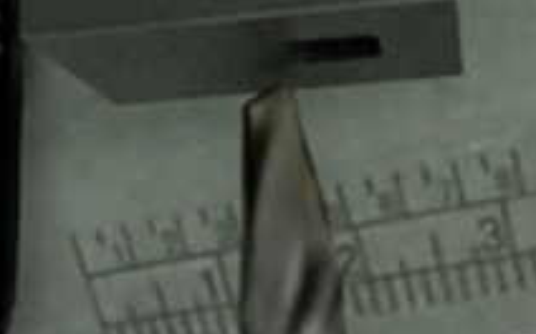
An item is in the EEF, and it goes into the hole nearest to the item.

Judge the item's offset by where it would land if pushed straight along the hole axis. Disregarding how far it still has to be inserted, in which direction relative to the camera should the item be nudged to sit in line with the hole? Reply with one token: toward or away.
toward

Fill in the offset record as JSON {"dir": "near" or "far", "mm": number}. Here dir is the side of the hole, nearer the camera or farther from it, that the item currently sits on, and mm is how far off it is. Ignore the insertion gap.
{"dir": "far", "mm": 7}

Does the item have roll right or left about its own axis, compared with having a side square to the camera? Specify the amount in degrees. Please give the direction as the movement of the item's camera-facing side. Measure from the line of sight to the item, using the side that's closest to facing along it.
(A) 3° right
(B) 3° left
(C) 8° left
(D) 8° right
D

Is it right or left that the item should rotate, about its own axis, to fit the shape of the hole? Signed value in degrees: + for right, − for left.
-17

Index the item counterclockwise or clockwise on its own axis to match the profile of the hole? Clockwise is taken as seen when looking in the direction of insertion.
Counterclockwise

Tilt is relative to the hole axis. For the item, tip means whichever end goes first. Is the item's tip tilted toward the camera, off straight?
Yes.

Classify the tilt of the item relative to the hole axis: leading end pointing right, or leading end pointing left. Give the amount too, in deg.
1° right

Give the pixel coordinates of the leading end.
[276, 77]

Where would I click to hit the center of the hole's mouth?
[332, 49]

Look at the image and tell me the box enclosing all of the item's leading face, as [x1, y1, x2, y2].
[261, 77, 292, 78]

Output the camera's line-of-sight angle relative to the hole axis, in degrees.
74

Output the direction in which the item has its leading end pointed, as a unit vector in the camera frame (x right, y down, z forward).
[-0.04, -1.00, 0.08]

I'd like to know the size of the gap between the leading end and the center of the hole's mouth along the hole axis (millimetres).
1

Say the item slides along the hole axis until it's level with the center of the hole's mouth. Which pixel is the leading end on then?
[276, 69]
